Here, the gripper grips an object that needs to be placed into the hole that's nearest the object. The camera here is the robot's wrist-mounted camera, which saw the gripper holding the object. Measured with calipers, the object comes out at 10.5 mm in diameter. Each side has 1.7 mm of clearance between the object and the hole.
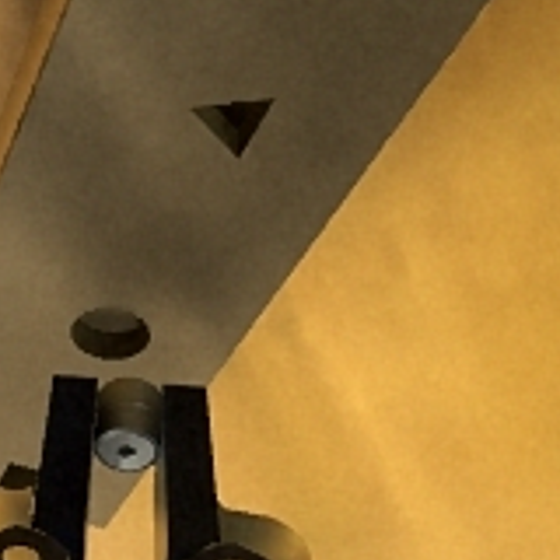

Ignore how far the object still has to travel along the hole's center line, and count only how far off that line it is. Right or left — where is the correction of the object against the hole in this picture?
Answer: Left

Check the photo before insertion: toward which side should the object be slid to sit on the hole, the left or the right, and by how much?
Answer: The left, 3.9 mm

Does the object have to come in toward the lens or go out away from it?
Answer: out
